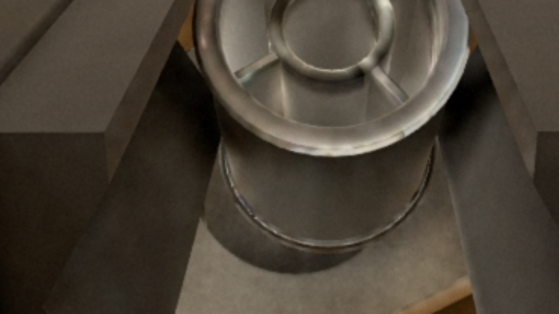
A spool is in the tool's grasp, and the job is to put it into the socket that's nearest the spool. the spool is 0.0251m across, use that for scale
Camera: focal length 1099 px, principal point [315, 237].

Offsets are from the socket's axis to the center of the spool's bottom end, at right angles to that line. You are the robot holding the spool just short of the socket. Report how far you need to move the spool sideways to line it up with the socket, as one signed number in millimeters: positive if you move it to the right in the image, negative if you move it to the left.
-3.9 mm

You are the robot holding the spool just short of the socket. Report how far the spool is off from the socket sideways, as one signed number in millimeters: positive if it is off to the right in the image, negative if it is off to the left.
+3.9 mm

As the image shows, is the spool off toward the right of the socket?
Yes

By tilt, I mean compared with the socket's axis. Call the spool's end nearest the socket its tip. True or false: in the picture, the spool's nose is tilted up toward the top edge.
False
